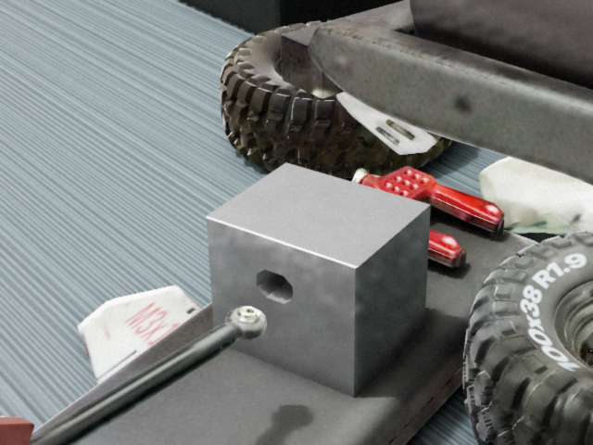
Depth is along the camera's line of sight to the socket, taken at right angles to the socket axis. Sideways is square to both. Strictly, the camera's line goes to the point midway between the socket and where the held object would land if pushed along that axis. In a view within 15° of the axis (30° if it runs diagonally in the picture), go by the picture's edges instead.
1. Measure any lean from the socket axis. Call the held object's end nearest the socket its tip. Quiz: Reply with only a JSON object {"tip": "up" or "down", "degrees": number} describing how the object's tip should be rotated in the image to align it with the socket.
{"tip": "up", "degrees": 5}

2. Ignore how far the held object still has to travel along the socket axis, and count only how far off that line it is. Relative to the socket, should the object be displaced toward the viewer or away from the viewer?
Away from the viewer

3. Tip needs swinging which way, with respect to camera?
Toward the camera.

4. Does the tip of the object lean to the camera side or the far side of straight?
It leans to the far side, by 6°.

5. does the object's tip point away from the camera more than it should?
yes
